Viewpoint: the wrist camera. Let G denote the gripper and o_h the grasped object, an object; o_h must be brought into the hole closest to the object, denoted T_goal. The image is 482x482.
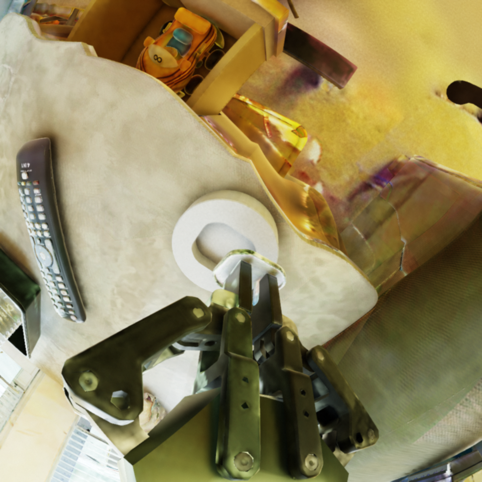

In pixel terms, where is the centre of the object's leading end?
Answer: (249, 275)
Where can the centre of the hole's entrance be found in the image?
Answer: (223, 251)
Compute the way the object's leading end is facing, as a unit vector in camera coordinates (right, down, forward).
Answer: [0.10, -0.63, 0.77]
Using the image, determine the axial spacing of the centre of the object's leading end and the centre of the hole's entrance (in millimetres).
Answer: 28.5
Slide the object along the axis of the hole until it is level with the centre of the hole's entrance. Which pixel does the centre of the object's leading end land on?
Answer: (252, 252)
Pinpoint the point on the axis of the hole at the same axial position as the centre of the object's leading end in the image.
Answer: (215, 274)
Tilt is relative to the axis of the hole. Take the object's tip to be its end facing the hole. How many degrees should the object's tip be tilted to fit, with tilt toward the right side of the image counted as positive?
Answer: 3°
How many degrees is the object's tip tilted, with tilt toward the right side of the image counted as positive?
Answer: -3°
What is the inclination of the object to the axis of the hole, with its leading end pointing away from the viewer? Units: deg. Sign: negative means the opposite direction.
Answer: -13
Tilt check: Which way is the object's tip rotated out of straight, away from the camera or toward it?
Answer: The tip is rotated 13° toward the camera.
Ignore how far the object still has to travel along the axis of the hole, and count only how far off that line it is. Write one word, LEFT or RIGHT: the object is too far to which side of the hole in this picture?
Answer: RIGHT
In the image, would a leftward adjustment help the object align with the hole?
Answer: Yes
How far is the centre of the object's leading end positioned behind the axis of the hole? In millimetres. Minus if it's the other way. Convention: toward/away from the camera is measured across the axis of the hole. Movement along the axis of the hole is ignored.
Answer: -5.5
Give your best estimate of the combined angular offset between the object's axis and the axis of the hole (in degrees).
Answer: 13
